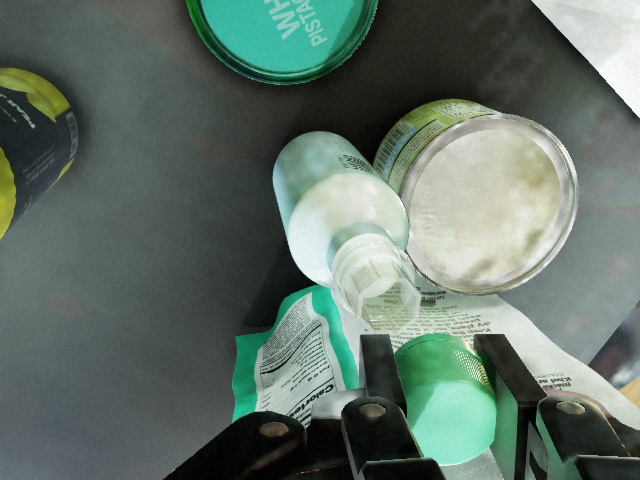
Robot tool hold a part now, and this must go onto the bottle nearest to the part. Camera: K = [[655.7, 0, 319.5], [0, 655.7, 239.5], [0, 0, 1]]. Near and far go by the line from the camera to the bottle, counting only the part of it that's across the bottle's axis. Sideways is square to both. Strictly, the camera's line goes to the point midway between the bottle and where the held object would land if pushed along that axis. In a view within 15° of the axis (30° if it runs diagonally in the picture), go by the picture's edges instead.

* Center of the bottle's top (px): (389, 307)
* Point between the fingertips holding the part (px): (431, 370)
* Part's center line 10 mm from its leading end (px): (440, 398)
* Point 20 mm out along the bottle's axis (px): (406, 339)
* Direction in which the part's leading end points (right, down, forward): [0.01, -0.37, 0.93]
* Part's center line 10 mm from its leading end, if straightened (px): (446, 397)
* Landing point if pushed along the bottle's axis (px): (401, 317)
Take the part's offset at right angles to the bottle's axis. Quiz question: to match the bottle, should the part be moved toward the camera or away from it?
Toward it
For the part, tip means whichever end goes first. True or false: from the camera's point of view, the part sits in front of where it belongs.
False
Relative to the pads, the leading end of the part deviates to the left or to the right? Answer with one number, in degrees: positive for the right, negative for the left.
1
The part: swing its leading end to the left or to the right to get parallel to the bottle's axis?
Left
